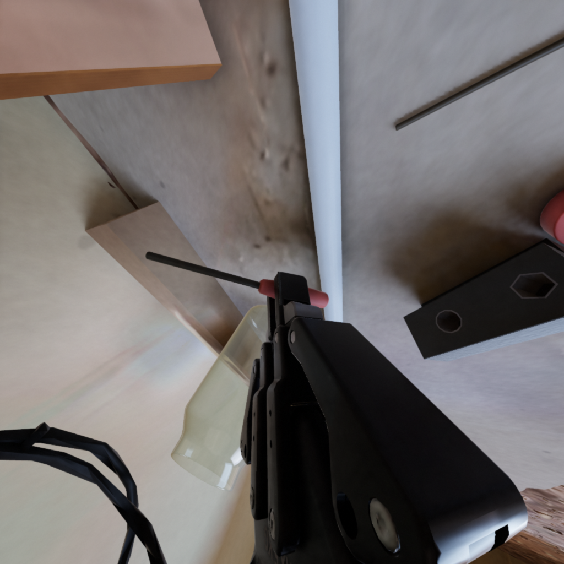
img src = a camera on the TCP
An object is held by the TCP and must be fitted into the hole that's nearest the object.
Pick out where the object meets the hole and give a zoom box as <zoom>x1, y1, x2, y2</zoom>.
<zoom>230, 190, 470, 430</zoom>
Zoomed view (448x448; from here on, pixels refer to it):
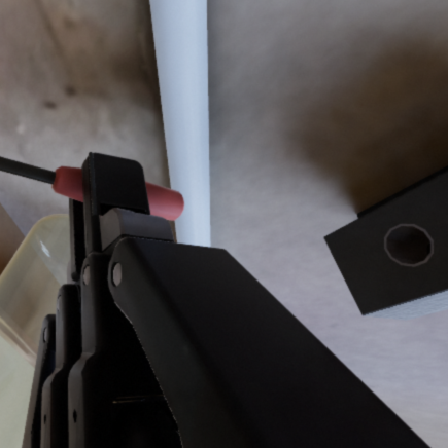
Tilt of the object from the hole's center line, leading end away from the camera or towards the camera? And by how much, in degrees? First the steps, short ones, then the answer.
Leading end at (178, 207)
50 mm back along its center line: (58, 177)
If it were straight, that would be at (57, 184)
The difference has a component of 0.5 px away from the camera
At about 0.5 px/mm, that's 0.5 / 0.5 = 1.0 mm
Its back end leans asin(1.0 / 50) = 1° that way, so its leading end points towards the camera
Answer: 1 degree towards
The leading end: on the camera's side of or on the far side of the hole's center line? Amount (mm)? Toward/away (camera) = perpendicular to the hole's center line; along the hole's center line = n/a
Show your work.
Leading end at (178, 207), hole at (407, 244)
Gap along the axis ≈ 115.1 mm
Pushed straight in, it lands at (380, 244)
Its miss has a component of 26.7 px away from the camera
Scale that way ≈ 2.4 px/mm
Offset = 26.7 / 2.4 = 11.1 mm
Answer: 11.1 mm to the far side
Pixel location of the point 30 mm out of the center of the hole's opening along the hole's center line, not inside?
(361, 235)
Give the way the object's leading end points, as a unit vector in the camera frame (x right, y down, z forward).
[0.93, 0.25, 0.26]
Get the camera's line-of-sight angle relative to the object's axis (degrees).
60
